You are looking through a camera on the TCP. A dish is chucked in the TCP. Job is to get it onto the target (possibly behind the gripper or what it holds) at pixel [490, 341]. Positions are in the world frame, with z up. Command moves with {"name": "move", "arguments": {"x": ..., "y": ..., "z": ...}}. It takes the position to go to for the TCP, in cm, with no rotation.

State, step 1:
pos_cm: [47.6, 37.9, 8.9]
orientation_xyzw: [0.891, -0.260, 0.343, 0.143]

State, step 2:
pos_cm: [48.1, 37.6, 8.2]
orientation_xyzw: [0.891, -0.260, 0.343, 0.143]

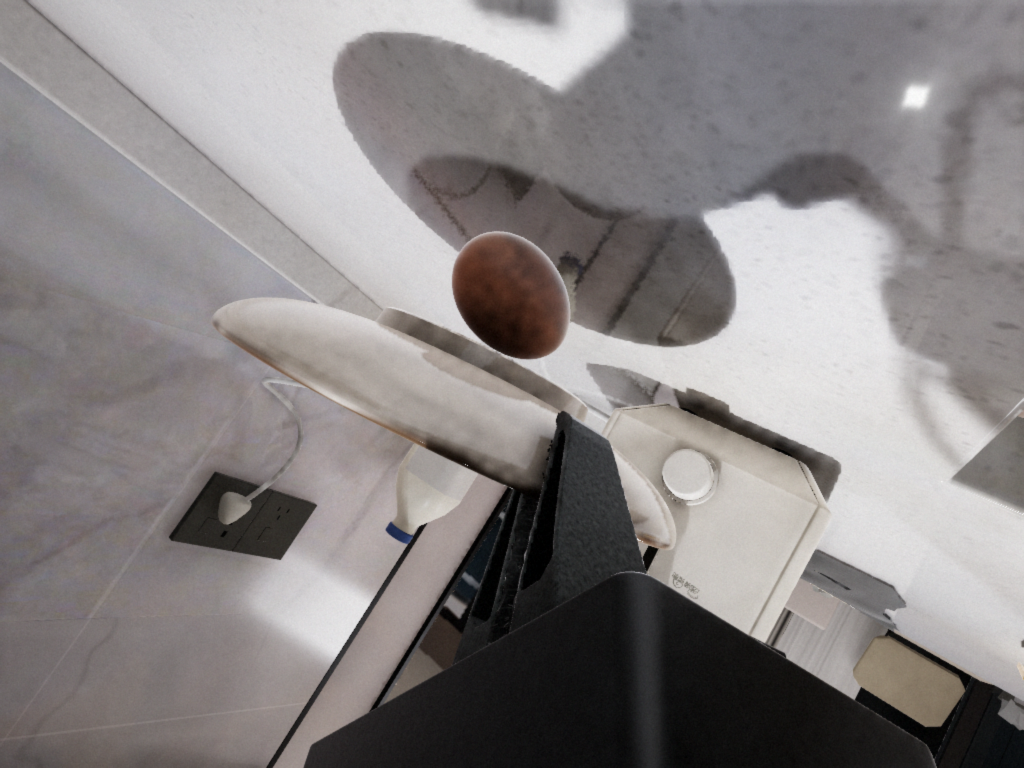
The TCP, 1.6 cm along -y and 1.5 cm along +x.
{"name": "move", "arguments": {"x": 49.6, "y": 36.0, "z": 8.2}}
